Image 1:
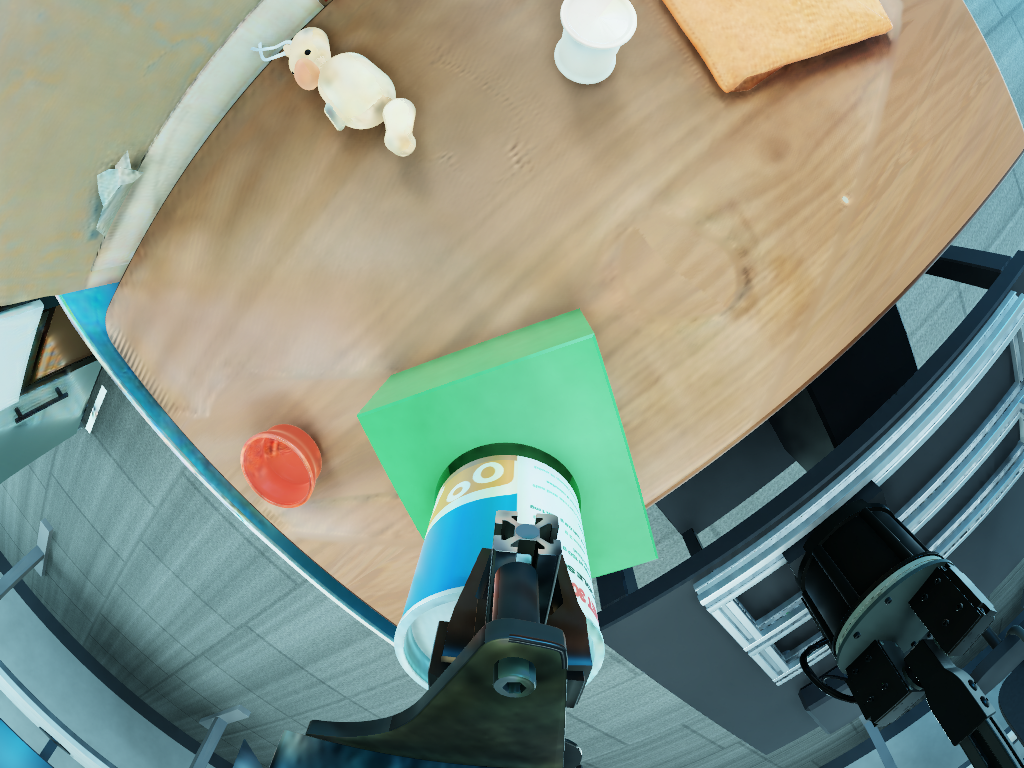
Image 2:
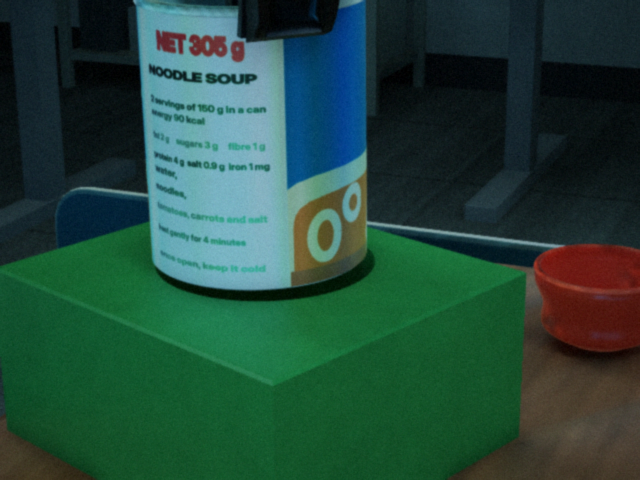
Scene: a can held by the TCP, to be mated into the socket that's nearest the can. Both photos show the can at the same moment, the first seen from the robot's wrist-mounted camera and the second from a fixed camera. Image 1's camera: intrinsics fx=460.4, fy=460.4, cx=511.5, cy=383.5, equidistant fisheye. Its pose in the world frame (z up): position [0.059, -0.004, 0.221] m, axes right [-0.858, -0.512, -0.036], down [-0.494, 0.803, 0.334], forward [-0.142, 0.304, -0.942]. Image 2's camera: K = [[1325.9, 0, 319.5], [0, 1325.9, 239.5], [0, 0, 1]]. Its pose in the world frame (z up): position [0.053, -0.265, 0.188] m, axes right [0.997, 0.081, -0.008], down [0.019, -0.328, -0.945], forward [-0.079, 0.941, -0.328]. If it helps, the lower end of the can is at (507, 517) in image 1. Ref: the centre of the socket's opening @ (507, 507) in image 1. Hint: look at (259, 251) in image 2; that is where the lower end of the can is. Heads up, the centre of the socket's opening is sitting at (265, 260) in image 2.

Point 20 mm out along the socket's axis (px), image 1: (504, 535)
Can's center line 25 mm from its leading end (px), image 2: (256, 171)
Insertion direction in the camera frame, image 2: [0.01, 0.94, 0.33]
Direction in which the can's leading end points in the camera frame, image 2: [0.02, 0.94, 0.33]
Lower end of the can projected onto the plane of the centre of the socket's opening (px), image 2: (259, 256)
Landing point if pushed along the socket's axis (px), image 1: (507, 515)
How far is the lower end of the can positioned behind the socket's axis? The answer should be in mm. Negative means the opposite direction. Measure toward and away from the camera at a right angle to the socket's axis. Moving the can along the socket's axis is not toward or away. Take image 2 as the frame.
3.9
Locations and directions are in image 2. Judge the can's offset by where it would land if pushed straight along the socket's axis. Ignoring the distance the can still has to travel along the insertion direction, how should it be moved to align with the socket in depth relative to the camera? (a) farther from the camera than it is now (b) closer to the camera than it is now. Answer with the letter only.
b
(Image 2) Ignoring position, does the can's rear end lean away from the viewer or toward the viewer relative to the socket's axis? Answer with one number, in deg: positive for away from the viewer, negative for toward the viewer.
0
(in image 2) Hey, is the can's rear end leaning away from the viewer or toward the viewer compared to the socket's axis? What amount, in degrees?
0 degrees
